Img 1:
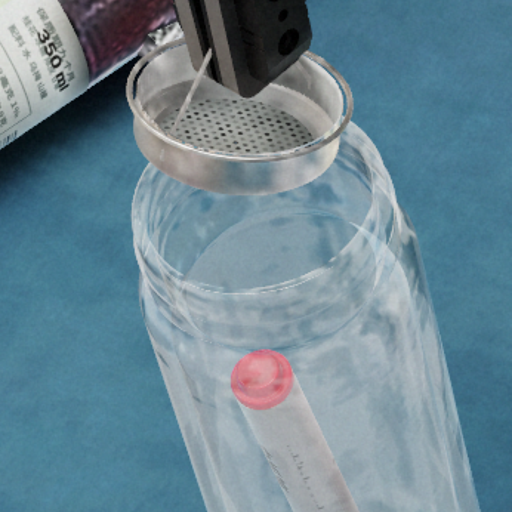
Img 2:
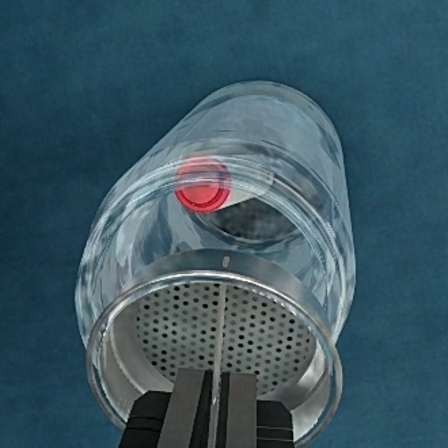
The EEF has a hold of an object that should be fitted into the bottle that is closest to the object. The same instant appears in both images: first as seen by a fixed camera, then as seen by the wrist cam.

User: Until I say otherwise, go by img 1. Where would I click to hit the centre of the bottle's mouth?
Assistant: [257, 195]
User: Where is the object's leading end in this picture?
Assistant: [235, 144]
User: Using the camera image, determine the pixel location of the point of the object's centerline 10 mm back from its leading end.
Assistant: [238, 107]
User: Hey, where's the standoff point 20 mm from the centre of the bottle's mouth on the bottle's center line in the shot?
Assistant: [241, 138]
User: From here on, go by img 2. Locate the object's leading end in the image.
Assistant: [222, 333]
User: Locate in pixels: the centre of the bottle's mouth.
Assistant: [207, 305]
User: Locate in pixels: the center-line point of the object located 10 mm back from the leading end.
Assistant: [215, 365]
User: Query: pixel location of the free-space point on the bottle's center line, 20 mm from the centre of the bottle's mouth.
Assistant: [197, 335]
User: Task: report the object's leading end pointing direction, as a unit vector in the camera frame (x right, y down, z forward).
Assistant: [0.07, -0.52, 0.85]
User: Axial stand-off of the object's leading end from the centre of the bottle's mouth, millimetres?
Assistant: 14 mm
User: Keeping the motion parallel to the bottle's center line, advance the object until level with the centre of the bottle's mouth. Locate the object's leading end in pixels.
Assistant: [228, 313]
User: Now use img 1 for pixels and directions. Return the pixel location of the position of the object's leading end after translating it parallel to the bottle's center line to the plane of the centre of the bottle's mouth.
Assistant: [246, 183]
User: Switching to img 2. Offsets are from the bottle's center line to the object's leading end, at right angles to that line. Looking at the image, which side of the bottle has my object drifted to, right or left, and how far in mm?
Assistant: Right, 5 mm
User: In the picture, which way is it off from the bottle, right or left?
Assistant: right
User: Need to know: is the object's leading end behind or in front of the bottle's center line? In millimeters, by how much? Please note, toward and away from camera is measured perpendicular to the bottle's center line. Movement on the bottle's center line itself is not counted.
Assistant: 0 mm
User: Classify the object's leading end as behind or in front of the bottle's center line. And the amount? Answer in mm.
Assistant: 0 mm
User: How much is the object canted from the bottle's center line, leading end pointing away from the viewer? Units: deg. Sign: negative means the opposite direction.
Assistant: -20.3
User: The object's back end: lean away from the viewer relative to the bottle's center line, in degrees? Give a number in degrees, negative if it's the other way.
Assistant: 20.3
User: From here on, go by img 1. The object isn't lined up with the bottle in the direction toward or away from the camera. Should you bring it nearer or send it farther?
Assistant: Nearer
